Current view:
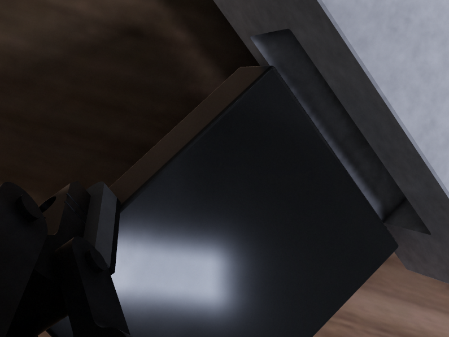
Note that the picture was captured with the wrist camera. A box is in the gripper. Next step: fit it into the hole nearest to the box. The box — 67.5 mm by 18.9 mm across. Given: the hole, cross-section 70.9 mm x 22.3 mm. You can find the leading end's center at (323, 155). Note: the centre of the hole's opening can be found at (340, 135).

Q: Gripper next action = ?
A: Roll the box 2° anticlockwise, as seen from its back end. Shift the box 9 mm toward the viewer. Then push it straight in.
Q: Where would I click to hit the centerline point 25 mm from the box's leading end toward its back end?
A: (263, 214)
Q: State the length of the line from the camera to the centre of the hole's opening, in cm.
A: 19.8 cm
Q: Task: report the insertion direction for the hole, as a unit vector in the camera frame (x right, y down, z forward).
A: [0.72, -0.67, 0.17]
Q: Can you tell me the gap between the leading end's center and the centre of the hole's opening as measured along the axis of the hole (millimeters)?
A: 4
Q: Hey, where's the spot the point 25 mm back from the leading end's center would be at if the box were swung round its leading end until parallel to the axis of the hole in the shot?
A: (262, 214)
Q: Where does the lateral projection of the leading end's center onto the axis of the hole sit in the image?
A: (331, 145)
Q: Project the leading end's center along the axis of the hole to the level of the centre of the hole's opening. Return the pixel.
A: (332, 146)
